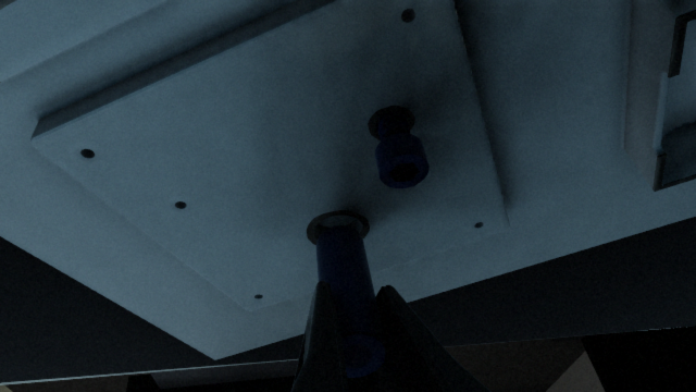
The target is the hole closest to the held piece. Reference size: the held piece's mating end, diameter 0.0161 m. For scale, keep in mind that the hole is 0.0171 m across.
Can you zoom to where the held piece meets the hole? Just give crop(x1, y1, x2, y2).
crop(160, 92, 460, 392)
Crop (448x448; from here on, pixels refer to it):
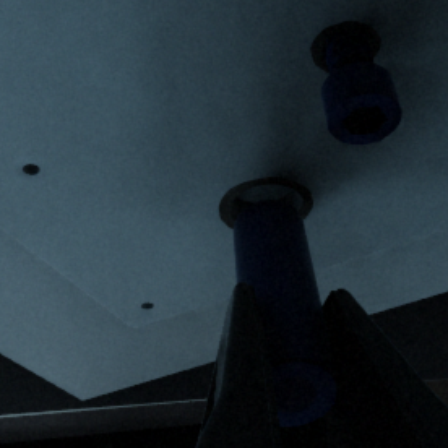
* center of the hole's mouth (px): (266, 207)
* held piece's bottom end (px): (268, 228)
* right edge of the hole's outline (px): (303, 202)
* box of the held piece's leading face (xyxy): [232, 198, 303, 257]
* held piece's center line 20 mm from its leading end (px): (276, 284)
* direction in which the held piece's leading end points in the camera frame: [-0.10, -0.48, 0.87]
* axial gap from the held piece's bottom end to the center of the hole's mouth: 6 mm
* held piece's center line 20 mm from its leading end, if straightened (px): (278, 306)
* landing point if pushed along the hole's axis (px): (265, 207)
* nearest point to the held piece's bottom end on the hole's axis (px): (269, 228)
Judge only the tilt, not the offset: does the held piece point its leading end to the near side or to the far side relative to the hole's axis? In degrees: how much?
20 degrees to the far side
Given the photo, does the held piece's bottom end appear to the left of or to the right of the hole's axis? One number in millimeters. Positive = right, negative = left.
0
